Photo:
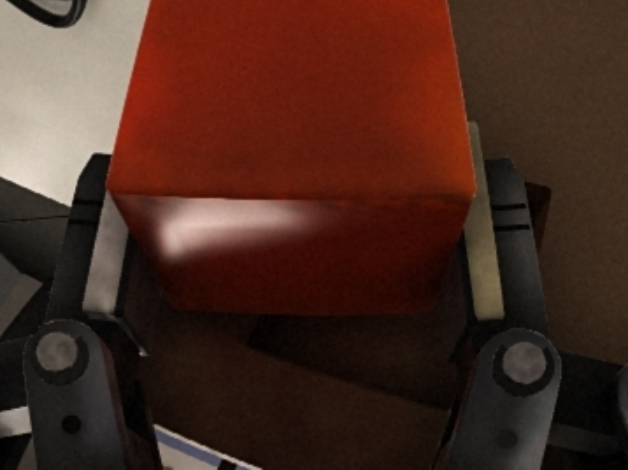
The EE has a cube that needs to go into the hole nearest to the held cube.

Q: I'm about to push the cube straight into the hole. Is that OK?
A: No. Roll the cube 20 degrees clockwise, as seen from its tail end. Move the cube 0.0214 m to the right and 0.0113 m nearer to the camera. Then push it straight in.
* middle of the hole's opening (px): [405, 265]
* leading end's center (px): [304, 203]
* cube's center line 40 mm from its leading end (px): [296, 86]
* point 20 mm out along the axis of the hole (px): [415, 226]
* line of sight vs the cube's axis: 28 degrees
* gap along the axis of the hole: 0.0034 m
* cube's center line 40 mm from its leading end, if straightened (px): [296, 92]
